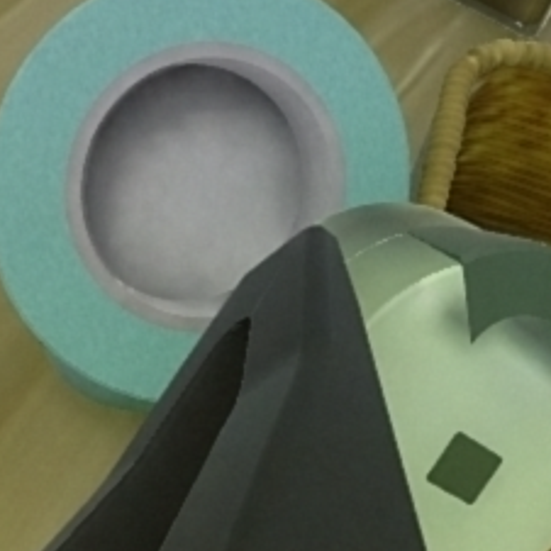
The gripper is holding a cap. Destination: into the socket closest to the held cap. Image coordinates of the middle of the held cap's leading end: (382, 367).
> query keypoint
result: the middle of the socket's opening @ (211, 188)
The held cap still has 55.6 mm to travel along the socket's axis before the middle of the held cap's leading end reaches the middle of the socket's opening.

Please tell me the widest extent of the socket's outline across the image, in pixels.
262 px
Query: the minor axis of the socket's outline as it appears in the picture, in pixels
247 px
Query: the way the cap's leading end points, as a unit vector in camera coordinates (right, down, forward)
[-0.45, -0.33, 0.83]
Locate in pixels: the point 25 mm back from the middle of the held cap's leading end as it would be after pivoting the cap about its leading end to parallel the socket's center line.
(474, 422)
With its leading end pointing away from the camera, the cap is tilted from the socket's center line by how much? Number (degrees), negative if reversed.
1
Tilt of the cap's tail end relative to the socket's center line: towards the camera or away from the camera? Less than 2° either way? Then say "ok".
ok
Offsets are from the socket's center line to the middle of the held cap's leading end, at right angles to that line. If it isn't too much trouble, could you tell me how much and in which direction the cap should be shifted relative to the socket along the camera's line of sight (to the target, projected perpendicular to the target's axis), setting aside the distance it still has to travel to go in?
19 mm toward the camera
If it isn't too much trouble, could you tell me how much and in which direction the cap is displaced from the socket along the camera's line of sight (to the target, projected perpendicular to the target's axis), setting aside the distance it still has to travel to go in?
19 mm away from the camera
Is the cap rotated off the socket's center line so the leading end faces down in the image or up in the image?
up
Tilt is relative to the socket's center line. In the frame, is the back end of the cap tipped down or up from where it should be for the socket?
down
